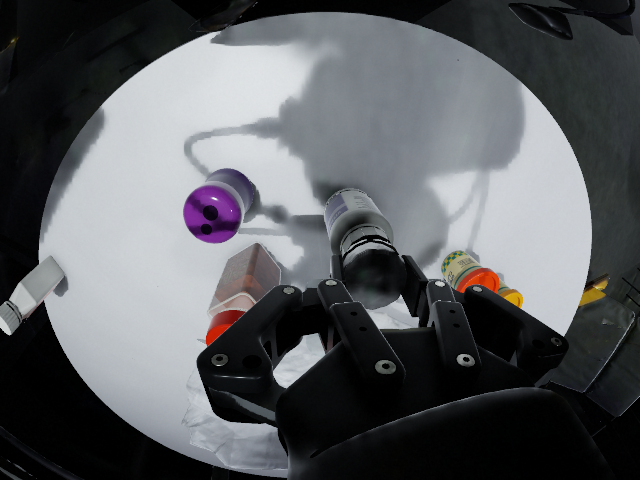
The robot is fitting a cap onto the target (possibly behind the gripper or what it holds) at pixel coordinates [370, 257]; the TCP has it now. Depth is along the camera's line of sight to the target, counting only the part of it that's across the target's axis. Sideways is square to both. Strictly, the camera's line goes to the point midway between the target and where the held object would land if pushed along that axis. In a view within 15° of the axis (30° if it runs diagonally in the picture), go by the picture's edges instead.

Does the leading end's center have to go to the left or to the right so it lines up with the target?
right
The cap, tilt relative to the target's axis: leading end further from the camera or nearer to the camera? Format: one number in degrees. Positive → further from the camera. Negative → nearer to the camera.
11
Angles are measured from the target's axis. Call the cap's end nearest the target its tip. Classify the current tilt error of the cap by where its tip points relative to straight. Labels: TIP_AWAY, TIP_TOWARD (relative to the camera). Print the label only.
TIP_AWAY
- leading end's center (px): [370, 270]
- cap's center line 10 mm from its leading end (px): [373, 277]
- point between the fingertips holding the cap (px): [370, 268]
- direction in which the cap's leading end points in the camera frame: [0.00, -0.29, 0.96]
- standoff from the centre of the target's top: 13.1 mm
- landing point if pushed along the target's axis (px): [366, 259]
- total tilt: 11 deg
